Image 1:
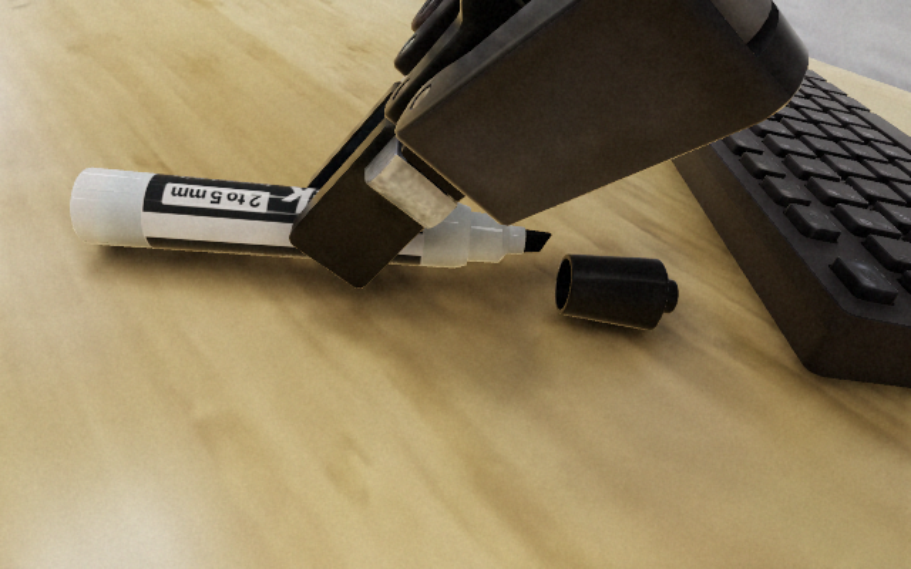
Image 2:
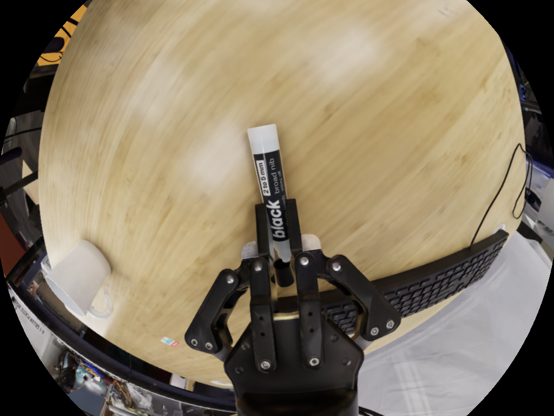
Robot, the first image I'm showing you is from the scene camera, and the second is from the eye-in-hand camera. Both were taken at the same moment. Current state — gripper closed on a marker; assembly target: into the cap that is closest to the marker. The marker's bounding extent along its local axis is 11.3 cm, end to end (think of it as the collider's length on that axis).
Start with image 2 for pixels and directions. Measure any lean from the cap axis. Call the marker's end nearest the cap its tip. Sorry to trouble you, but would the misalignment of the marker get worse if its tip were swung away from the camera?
No
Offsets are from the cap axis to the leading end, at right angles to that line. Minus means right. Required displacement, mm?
5 mm
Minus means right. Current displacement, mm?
-5 mm
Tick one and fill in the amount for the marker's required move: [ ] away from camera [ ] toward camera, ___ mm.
Away from camera, 10 mm
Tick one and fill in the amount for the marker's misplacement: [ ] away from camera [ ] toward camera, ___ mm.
Toward camera, 10 mm
